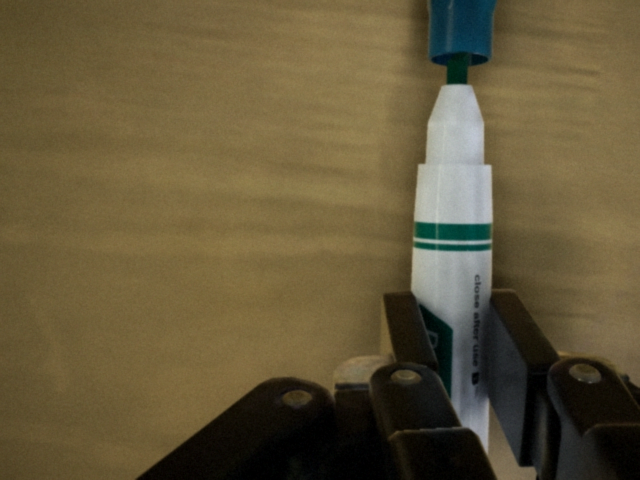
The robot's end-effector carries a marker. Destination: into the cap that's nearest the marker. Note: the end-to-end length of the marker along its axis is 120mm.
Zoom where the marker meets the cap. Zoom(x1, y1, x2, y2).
zoom(360, 0, 550, 190)
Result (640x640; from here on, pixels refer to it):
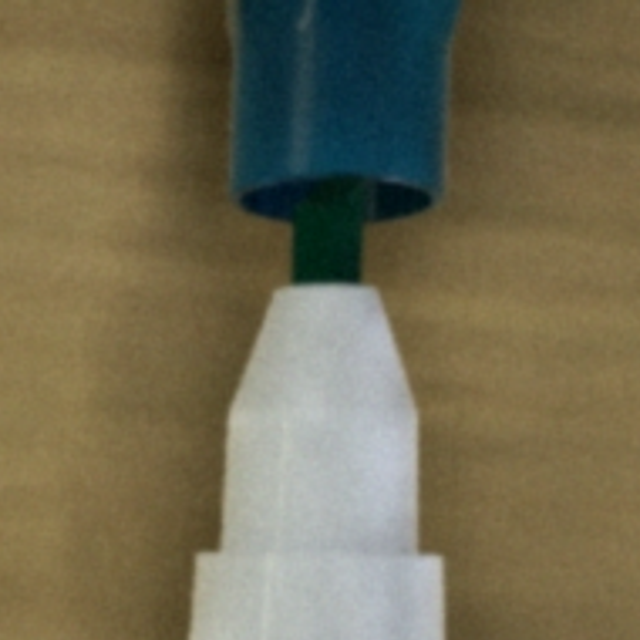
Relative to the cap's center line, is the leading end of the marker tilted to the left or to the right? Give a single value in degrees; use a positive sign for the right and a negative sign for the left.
0
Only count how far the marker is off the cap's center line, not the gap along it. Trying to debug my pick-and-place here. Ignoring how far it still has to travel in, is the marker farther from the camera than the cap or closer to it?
Closer
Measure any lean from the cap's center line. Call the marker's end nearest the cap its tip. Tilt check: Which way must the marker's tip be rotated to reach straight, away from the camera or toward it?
The tip must be rotated 5° away from the camera.
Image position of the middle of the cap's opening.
[335, 201]
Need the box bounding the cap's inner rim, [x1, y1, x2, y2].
[239, 177, 433, 223]
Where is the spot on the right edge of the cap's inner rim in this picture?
[433, 200]
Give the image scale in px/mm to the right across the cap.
14.9
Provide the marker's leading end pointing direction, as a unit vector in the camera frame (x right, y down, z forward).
[0.01, -1.00, -0.08]
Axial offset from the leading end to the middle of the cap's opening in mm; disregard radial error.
1 mm
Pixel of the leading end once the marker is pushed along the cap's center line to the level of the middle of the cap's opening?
[335, 164]
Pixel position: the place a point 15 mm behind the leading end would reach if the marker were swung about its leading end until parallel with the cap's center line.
[327, 405]
